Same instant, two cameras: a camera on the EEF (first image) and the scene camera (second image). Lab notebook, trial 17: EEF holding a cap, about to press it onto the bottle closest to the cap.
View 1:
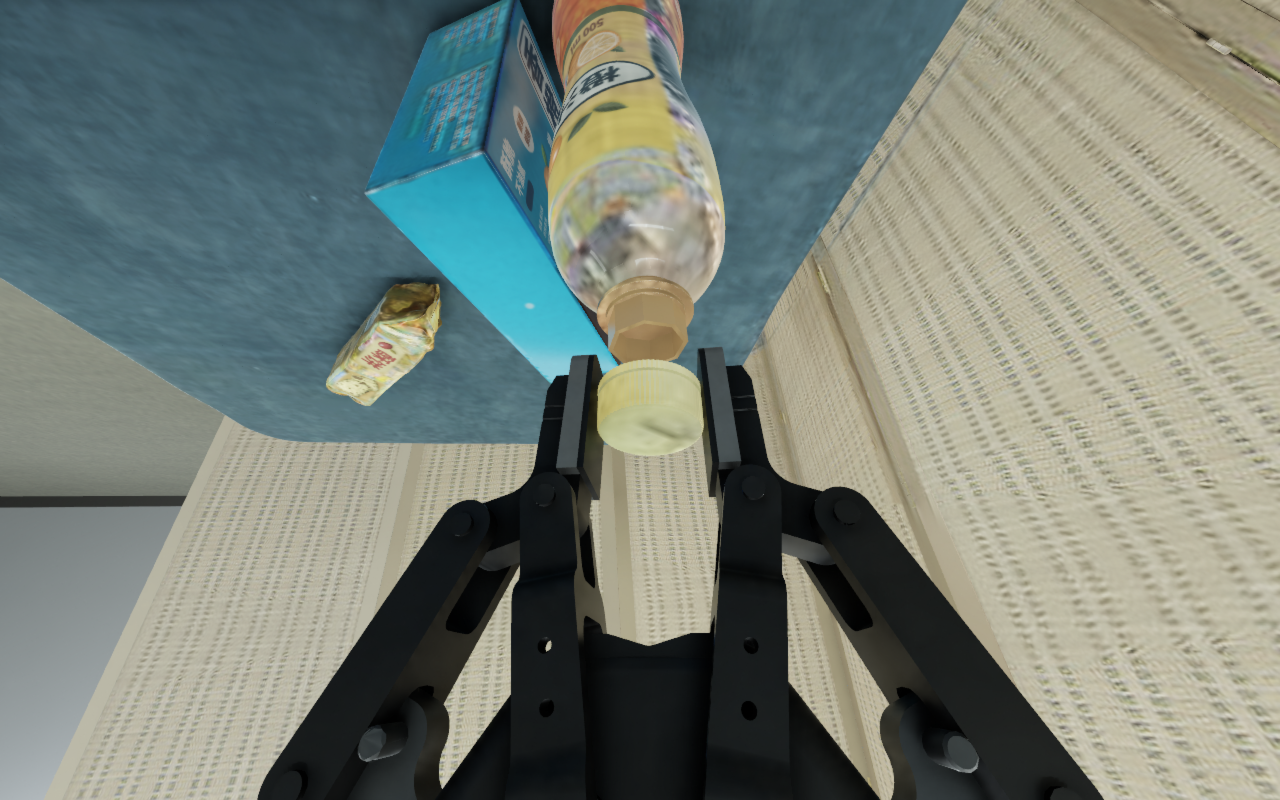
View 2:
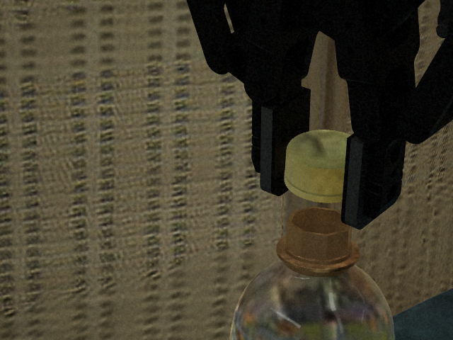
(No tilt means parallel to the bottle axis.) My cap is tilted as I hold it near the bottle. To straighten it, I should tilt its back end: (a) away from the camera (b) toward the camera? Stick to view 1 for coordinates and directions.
a

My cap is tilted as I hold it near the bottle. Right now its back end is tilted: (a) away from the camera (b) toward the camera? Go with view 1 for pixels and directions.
b

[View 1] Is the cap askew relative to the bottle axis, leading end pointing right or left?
right

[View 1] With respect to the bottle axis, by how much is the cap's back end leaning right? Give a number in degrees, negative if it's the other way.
-3

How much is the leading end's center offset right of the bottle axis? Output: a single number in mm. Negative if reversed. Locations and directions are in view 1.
-0.6

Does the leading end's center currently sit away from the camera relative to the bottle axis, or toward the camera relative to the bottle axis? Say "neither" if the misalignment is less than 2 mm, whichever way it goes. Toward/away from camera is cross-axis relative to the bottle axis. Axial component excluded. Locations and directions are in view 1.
neither

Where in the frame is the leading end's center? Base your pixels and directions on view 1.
(649, 391)

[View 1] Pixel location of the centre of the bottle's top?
(648, 345)

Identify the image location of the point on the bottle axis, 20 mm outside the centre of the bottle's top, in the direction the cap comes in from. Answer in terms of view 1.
(652, 401)

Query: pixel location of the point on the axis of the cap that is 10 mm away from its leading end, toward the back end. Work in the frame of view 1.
(649, 420)

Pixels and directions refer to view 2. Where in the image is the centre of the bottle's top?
(320, 220)

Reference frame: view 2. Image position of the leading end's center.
(325, 181)

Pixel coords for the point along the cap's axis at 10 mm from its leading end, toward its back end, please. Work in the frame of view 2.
(326, 158)

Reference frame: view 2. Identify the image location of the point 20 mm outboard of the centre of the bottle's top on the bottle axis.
(323, 172)

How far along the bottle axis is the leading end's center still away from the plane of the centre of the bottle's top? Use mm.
16.3 mm

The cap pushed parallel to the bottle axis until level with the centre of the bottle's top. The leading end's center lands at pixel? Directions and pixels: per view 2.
(322, 220)

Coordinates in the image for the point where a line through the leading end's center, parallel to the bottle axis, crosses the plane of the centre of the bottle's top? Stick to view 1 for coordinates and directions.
(646, 346)
